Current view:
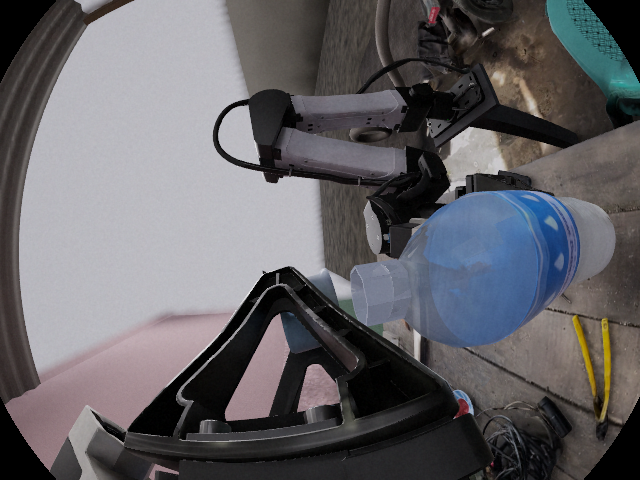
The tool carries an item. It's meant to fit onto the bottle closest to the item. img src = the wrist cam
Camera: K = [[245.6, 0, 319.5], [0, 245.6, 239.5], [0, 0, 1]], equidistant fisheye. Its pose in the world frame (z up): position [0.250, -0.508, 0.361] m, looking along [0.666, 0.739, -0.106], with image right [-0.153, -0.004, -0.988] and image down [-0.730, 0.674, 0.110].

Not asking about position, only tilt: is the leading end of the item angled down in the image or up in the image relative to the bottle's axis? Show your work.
Leading end at (333, 305)
20 mm back along its center line: (287, 316)
If it were straight, that would be at (286, 311)
The difference has a component of 4.5 px down in the image
At about 2.37 px/mm, that's 4.5 / 2.37 = 1.9 mm
Its back end leans asin(1.9 / 20) = 5° that way, so its leading end points up in the image
Answer: up
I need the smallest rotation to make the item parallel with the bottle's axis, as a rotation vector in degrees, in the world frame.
[3, 4, 0]
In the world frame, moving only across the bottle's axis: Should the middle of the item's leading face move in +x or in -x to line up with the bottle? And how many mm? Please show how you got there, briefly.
Move down in the image ≈ -2.1 mm, along [-0.89, 0.45, 0.00]
Move away from the camera ≈ 2.2 mm, along [0.45, 0.89, 0.00]
x: -2.1 × -0.89 + 2.2 × 0.45 = 2.9 mm
Answer: +x, 2.9 mm
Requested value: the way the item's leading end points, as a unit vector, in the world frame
[0.08, -0.05, -1.00]
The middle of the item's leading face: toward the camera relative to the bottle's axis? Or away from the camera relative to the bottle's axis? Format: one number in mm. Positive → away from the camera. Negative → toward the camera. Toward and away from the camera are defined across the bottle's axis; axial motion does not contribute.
-2.2
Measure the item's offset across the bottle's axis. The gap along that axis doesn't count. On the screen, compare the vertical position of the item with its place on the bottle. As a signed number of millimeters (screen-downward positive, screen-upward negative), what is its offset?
+2.1 mm
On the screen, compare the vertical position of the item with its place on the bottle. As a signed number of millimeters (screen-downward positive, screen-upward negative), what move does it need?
-2.1 mm
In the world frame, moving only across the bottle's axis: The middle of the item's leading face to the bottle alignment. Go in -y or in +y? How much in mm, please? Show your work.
Move down in the image ≈ -2.1 mm, along [-0.89, 0.45, 0.00]
Move away from the camera ≈ 2.2 mm, along [0.45, 0.89, 0.00]
y: -2.1 × 0.45 + 2.2 × 0.89 = 1.0 mm
Answer: +y, 1.0 mm
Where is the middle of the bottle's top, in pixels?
(357, 297)
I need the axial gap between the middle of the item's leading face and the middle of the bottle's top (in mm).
11.4 mm
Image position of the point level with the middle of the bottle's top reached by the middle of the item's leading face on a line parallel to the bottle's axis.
(359, 301)
